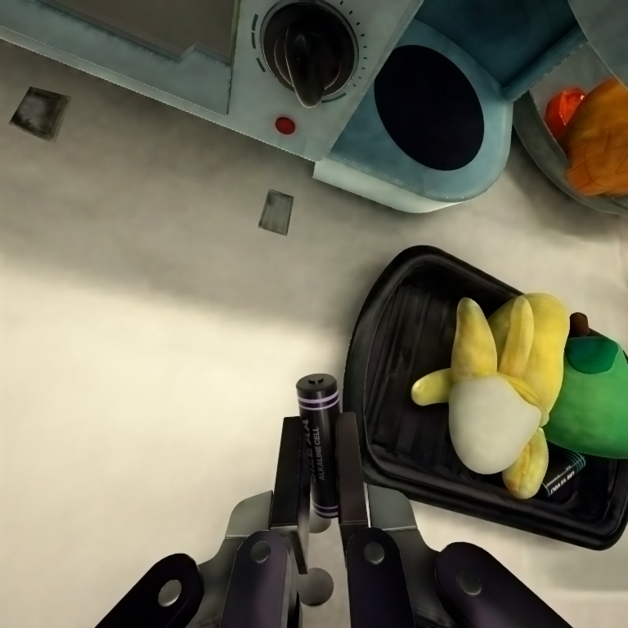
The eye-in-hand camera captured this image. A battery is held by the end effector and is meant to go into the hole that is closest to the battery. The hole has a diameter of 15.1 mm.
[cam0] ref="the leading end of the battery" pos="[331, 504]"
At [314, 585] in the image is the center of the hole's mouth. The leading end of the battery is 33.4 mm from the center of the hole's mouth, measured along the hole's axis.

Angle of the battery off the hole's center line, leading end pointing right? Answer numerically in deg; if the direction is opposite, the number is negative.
3
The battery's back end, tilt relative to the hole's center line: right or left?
Left
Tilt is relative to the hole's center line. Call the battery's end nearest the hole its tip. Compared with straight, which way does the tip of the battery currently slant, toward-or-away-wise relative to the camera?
Away from the camera
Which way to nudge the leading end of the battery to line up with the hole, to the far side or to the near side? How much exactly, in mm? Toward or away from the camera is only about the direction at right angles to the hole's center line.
Near side, 0.3 mm
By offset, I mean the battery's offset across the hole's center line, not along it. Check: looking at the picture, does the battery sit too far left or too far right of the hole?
Too far right
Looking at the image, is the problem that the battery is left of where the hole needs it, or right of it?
It's right of it.
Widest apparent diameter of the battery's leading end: 38 px
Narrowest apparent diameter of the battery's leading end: 30 px
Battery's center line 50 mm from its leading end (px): [315, 378]
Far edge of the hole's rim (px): [313, 567]
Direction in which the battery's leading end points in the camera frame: [0.12, 0.97, 0.21]
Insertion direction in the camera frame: [0.06, 0.99, 0.13]
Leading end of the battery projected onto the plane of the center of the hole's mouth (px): [335, 583]
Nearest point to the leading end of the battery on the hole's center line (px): [308, 506]
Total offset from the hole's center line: 8.5 mm
